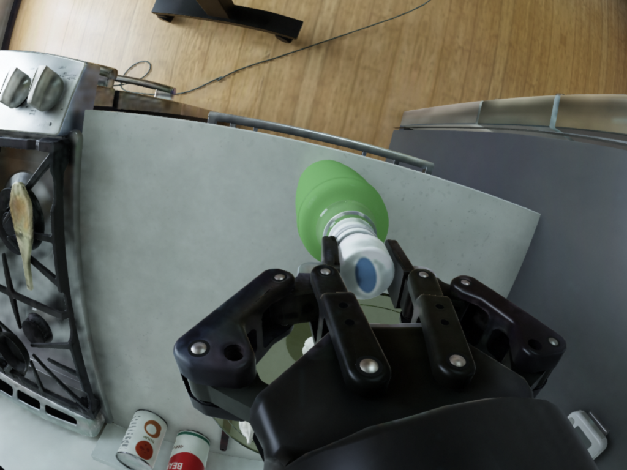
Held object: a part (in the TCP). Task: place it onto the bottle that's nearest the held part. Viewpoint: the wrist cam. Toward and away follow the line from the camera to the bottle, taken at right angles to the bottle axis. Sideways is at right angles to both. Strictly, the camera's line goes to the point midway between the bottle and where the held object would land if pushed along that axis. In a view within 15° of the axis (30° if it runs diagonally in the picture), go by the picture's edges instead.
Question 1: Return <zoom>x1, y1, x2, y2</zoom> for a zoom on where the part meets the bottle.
<zoom>300, 210, 400, 310</zoom>
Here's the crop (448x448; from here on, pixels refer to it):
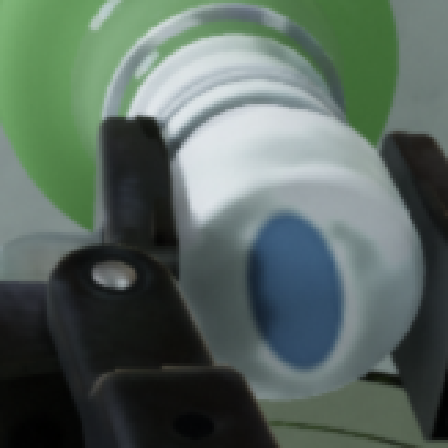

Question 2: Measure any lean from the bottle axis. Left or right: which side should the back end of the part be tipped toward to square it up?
Right

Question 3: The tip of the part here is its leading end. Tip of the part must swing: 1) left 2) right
1

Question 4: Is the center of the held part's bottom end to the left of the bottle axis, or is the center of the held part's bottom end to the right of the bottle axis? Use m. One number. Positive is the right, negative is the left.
+0.0001

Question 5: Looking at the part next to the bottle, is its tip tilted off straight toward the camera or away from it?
Its tip is tilted off toward the camera.

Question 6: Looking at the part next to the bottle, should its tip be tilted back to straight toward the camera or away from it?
Its tip should be tilted back away from the camera.

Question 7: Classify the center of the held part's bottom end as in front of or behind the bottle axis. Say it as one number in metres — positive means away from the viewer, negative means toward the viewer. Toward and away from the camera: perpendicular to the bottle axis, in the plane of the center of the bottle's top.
+0.0031
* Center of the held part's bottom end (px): (273, 222)
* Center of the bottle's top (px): (257, 190)
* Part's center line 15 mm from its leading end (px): (293, 284)
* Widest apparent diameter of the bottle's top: 212 px
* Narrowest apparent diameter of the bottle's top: 191 px
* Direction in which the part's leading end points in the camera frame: [-0.01, -0.39, 0.92]
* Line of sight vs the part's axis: 28.7°
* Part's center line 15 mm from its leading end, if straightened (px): (299, 276)
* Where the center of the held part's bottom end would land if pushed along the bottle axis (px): (267, 211)
